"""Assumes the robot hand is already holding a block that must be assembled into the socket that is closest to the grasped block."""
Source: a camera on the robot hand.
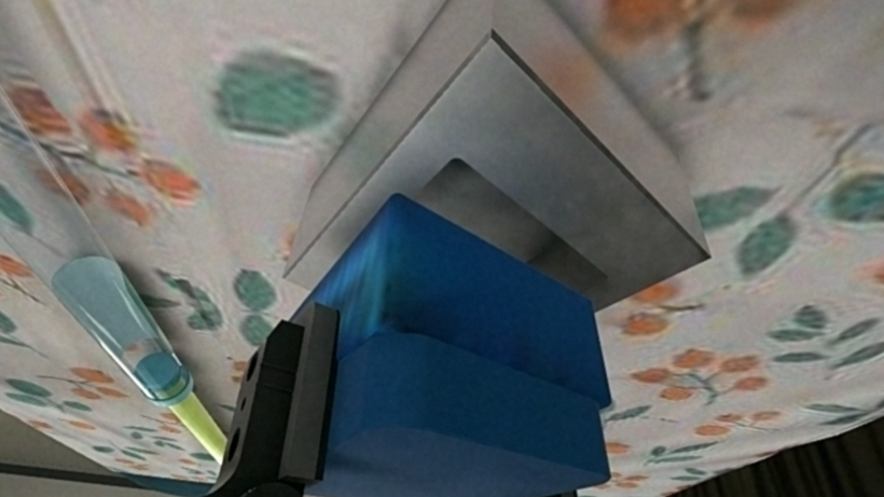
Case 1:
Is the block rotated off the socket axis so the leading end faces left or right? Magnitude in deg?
4° left
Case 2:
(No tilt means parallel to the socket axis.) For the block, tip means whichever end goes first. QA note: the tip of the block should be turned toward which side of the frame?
Right
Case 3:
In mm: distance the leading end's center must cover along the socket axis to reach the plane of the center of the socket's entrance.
21.3 mm
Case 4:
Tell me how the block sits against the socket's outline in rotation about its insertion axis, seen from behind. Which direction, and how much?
Counterclockwise, 3 degrees
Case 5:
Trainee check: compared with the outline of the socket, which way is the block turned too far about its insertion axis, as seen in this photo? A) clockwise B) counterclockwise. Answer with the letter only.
B
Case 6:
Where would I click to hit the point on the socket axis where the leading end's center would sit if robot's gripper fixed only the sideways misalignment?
(462, 332)
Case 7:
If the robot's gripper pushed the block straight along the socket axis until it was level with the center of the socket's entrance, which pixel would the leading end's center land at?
(437, 255)
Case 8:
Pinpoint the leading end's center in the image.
(431, 310)
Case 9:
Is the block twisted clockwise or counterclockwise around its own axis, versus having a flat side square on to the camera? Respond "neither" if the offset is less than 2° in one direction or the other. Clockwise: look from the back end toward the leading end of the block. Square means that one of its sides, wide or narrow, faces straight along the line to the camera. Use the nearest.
Clockwise
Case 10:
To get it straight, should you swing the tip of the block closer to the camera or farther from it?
farther
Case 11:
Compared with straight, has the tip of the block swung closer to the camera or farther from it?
closer
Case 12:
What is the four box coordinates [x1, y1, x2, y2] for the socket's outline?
[330, 154, 612, 351]
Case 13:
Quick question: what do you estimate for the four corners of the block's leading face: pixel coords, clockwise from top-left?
(394, 185), (594, 298), (451, 377), (283, 321)
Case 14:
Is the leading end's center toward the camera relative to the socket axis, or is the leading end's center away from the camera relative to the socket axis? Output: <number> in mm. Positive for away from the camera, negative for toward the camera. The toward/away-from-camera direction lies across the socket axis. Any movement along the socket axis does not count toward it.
-10.2
